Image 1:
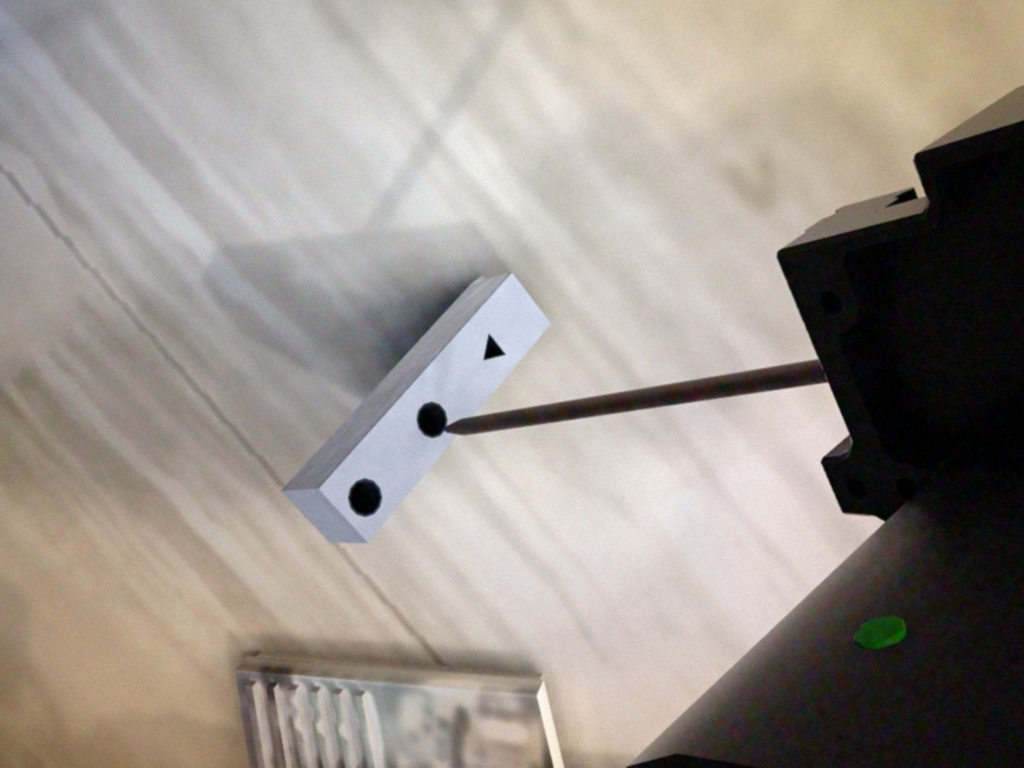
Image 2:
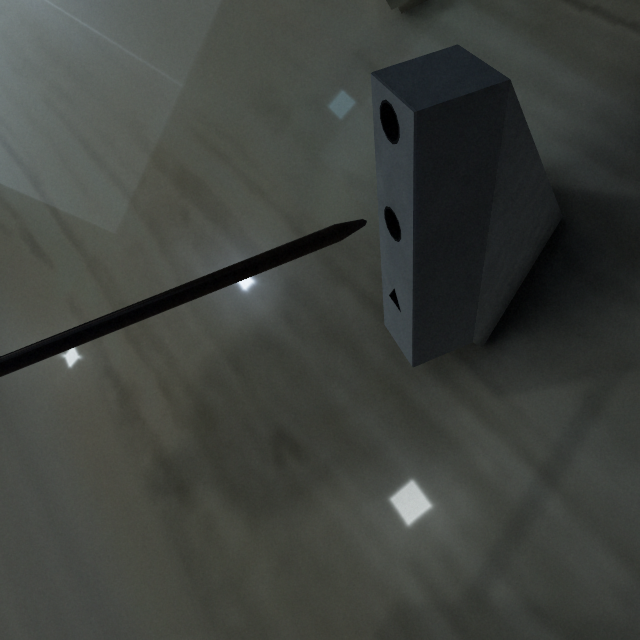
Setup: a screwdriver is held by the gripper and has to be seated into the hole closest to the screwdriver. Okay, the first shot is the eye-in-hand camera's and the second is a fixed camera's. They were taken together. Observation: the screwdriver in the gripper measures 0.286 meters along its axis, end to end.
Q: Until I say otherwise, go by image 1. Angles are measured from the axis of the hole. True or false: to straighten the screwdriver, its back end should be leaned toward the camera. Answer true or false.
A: true

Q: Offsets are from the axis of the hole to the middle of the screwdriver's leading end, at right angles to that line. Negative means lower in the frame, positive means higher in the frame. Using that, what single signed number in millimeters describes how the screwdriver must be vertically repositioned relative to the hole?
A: +3 mm

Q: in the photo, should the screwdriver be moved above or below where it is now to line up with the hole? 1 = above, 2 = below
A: 1
